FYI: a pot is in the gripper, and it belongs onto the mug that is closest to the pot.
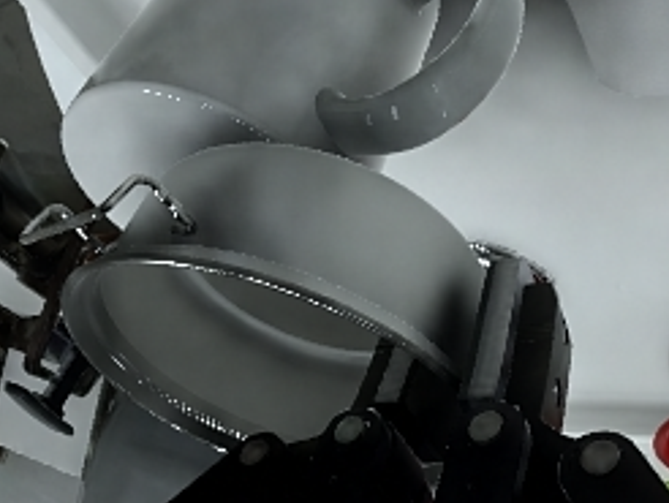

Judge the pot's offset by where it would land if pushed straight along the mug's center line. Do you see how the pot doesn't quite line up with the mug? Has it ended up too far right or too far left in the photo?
It's ended up too far right.
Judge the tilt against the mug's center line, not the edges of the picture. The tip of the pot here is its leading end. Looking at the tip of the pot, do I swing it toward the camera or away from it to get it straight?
Toward
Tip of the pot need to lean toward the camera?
Yes
